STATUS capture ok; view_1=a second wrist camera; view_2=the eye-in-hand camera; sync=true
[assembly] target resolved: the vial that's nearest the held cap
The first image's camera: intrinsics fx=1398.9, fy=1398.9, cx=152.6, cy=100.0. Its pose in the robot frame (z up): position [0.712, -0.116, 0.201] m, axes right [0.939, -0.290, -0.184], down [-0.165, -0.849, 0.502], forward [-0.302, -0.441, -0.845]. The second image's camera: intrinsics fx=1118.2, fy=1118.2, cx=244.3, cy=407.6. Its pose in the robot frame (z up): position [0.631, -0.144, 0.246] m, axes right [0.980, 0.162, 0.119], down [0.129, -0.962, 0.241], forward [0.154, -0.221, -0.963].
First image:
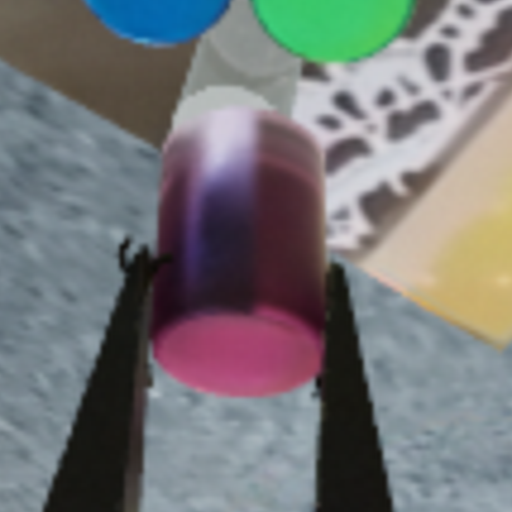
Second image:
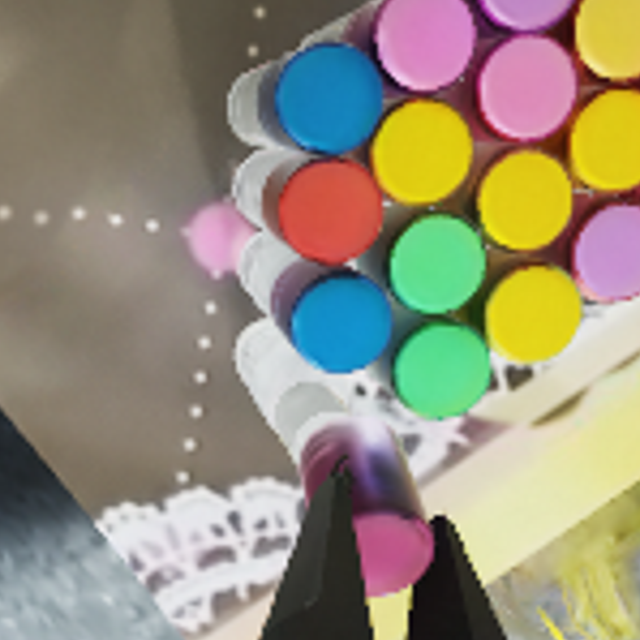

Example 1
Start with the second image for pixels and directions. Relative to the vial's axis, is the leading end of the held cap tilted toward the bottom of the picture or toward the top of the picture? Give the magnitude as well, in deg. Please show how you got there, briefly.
Leading end at (351, 459)
20 mm back along its center line: (373, 540)
If it were straight, that would be at (380, 499)
The difference has a component of 43.5 px toward the bottom of the picture
At about 6.64 px/mm, that's 43.5 / 6.64 = 6.6 mm
Its back end leans asin(6.6 / 20) = 19° that way, so its leading end points toward the top of the picture
Final answer: 19° up
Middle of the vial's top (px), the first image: (228, 136)
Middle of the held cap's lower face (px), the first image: (242, 159)
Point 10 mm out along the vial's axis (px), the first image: (215, 187)
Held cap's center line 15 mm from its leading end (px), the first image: (240, 280)
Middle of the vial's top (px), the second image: (331, 447)
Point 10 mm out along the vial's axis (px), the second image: (343, 465)
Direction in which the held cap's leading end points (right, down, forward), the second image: [-0.08, -0.55, 0.83]
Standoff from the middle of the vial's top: 5.2 mm
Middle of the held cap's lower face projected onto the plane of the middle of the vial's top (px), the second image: (344, 450)
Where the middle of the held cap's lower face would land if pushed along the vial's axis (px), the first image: (249, 133)
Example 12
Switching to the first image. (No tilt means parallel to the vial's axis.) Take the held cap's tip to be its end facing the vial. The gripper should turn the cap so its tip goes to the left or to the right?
So the tip goes to the right.
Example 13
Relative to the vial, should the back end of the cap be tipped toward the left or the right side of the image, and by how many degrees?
Toward the left side, 10 degrees
